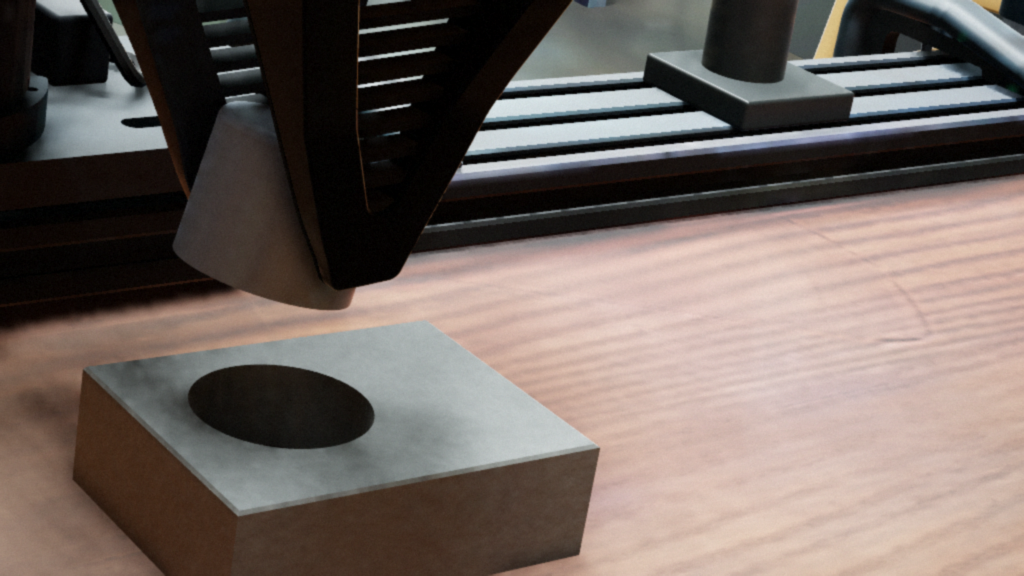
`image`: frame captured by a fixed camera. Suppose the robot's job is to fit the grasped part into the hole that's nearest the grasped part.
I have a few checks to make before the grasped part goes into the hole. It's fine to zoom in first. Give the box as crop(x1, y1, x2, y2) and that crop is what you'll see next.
crop(80, 70, 540, 530)
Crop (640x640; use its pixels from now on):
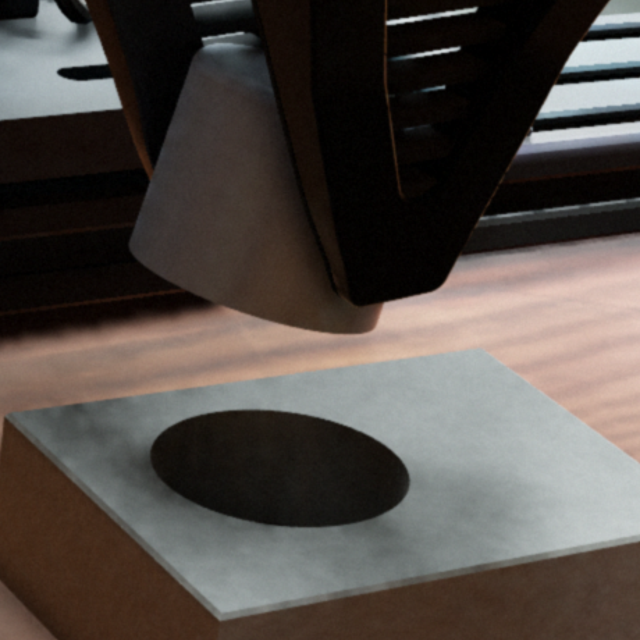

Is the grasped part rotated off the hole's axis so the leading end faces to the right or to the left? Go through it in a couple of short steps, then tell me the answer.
Leading end at (253, 283)
10 mm back along its center line: (279, 208)
If it were straight, that would be at (263, 208)
The difference has a component of 15.6 px to the right
At about 8.18 px/mm, that's 15.6 / 8.18 = 1.9 mm
Its top leans asin(1.9 / 10) = 11° that way, so its leading end points to the left
So: left

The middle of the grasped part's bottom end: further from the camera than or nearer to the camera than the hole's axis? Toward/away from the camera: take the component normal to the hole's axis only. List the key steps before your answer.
Leading end at (253, 283), hole at (280, 466)
Gap along the axis ≈ 23.2 mm
Pushed straight in, it lands at (232, 450)
Its miss has a component of 9.3 px further from the camera
Scale that way ≈ 3.45 px/mm
Offset = 9.3 / 3.45 = 2.7 mm
So: further

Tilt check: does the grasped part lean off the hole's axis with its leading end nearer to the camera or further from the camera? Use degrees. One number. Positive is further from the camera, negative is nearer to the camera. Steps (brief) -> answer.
If it were straight, the grasped part would be seen about 67° from end-on
It's seen about 77° from end-on
Its top leans 77 - 67 = 10° further from the camera, so its leading end points nearer to the camera
So: -10
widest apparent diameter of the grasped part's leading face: 260 px
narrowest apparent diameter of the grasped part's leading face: 60 px
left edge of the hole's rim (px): (150, 450)
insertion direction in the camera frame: [-0.16, 0.91, 0.37]
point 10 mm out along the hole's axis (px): (290, 394)
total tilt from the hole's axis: 14 deg
